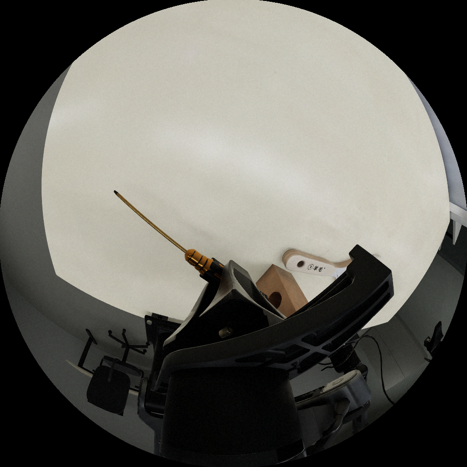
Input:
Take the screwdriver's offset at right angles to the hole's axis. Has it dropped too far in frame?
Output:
Yes
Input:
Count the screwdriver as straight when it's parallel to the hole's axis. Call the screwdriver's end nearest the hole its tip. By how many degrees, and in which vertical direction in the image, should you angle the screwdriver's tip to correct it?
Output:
11° up
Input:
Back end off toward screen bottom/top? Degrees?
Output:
Toward screen top, 11°
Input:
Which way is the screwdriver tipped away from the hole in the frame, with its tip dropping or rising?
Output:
dropping
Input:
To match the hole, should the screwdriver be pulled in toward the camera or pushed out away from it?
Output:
Pushed out
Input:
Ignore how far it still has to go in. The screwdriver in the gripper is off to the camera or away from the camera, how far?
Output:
To the camera, 16 mm.
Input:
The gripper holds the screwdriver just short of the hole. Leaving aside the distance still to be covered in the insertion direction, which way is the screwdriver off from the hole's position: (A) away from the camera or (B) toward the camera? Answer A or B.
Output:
B
